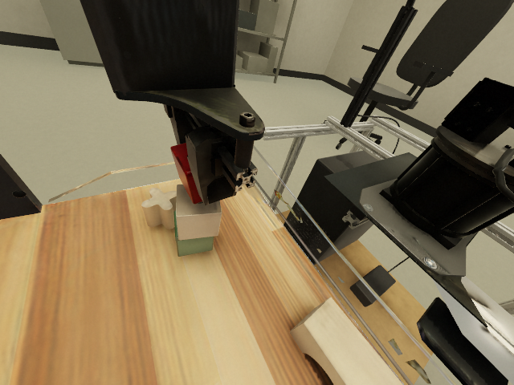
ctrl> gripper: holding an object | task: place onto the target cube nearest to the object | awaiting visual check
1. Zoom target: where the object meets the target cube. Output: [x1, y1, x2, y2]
[140, 140, 260, 260]
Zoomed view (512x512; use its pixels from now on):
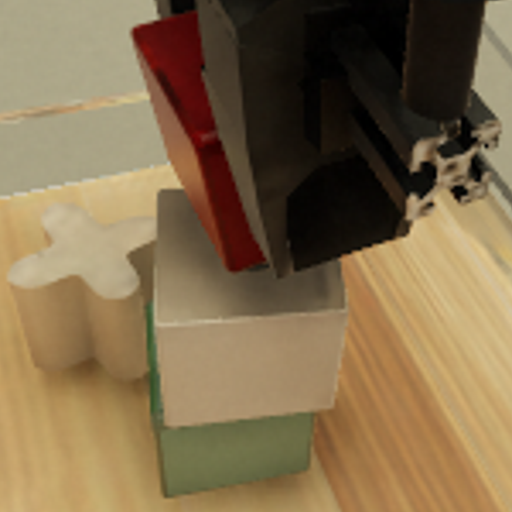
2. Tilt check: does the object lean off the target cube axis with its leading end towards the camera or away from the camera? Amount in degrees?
Away, 4°
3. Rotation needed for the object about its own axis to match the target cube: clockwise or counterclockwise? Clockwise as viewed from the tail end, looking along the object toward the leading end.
Clockwise
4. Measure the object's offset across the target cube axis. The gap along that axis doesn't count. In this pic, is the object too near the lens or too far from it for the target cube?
Too far
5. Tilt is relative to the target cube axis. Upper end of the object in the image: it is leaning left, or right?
left
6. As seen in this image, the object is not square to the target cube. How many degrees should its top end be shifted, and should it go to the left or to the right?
8 degrees, to the right
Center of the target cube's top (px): (249, 245)
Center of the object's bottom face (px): (284, 187)
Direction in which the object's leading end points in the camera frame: [-0.09, 0.65, 0.75]
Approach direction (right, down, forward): [-0.21, 0.71, 0.67]
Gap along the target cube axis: 5.4 mm
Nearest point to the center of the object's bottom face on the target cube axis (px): (249, 222)
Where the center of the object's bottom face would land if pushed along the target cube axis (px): (283, 210)
